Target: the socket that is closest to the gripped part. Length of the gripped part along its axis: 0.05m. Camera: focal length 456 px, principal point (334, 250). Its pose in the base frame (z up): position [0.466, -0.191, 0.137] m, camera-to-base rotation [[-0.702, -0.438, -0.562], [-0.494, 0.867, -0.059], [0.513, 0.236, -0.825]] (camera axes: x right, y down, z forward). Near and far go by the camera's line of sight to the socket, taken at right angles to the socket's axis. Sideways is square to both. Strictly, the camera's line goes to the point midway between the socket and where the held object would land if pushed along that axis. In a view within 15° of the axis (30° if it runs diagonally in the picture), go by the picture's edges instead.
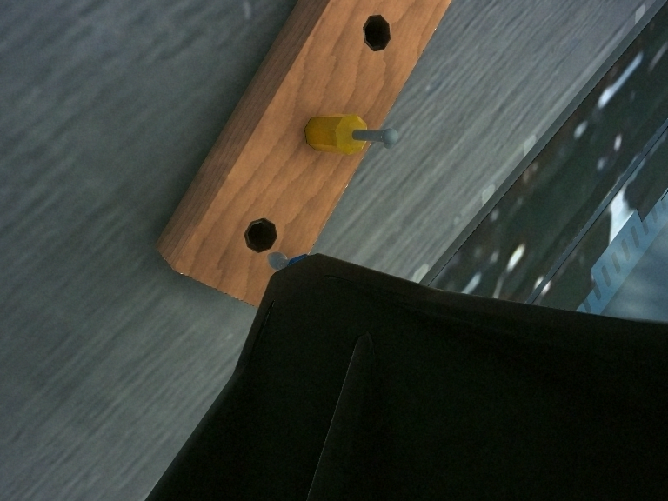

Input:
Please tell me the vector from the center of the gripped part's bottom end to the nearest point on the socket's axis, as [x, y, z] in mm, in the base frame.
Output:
[1.5, -3.5, 0.0]
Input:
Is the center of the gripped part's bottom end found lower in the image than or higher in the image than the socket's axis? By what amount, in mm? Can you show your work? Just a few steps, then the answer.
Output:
Leading end at (269, 256), socket at (261, 235)
Gap along the axis ≈ 7.4 mm
Pushed straight in, it lands at (258, 249)
Its miss has a component of 13.1 px toward the bottom of the picture
Scale that way ≈ 3.74 px/mm
Offset = 13.1 / 3.74 = 3.5 mm
So: 3.5 mm lower
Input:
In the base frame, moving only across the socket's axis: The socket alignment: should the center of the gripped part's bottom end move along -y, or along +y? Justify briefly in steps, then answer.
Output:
Move toward the bottom of the picture ≈ -3.5 mm, along [0.01, 1.00, 0.00]
Move to the far side ≈ -1.5 mm, along [-1.00, 0.01, 0.00]
y: -3.5 × 1.0 + -1.5 × 0.01 = -3.5 mm
So: -y
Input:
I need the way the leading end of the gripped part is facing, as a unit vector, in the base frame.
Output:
[0.01, 0.01, -1.00]
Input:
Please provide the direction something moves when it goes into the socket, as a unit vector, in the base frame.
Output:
[0.00, 0.00, -1.00]
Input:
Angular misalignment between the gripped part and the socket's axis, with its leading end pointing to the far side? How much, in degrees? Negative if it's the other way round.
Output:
-1
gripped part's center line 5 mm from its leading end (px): (278, 261)
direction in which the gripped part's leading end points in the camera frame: [-0.53, -0.23, 0.82]
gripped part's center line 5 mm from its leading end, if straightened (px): (277, 261)
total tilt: 1°
